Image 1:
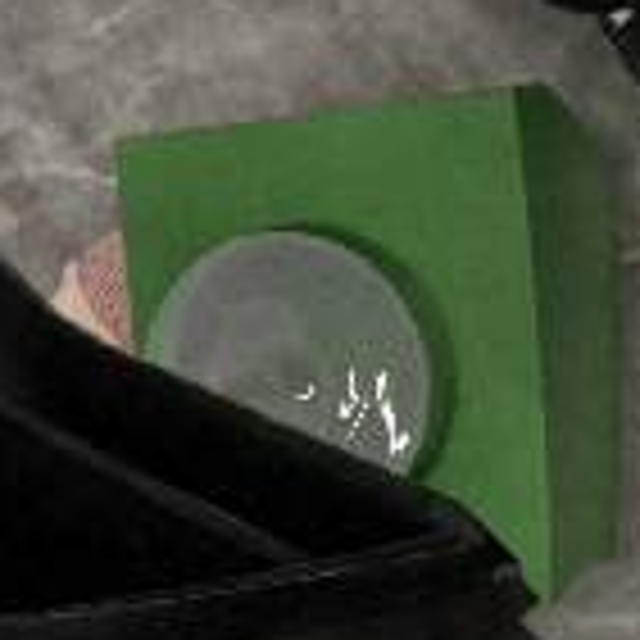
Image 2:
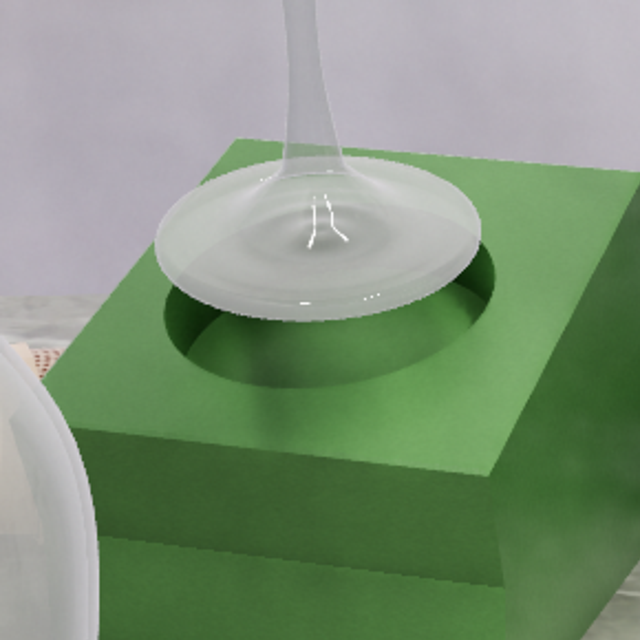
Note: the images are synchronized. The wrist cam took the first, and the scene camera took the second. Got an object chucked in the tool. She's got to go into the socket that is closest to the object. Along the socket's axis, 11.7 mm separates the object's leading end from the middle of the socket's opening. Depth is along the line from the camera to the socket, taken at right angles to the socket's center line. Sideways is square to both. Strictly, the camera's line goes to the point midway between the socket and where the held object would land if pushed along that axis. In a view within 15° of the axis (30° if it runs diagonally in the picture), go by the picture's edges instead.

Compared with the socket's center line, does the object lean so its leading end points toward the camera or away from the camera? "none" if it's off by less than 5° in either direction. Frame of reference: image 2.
none

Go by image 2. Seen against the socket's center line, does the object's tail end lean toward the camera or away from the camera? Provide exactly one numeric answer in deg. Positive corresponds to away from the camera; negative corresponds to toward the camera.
3

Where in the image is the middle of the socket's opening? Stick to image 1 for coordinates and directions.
(309, 377)

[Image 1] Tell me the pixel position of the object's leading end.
(283, 385)

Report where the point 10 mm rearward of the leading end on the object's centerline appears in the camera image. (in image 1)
(264, 391)

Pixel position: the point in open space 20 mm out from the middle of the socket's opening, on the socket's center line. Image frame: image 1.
(267, 395)

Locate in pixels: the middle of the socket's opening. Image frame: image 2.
(330, 290)

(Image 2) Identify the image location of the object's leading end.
(320, 244)

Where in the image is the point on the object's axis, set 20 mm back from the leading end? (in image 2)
(313, 160)

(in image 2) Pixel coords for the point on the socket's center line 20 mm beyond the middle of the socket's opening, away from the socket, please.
(315, 212)

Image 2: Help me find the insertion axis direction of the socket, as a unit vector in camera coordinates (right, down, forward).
[0.05, 0.77, 0.64]

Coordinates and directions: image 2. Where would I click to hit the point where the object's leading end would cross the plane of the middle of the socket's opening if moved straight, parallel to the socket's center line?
(329, 289)

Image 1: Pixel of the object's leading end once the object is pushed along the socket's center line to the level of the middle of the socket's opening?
(307, 375)

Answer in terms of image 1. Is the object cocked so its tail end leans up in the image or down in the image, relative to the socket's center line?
Up

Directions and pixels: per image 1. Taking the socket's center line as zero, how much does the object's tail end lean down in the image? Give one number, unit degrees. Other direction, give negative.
-4
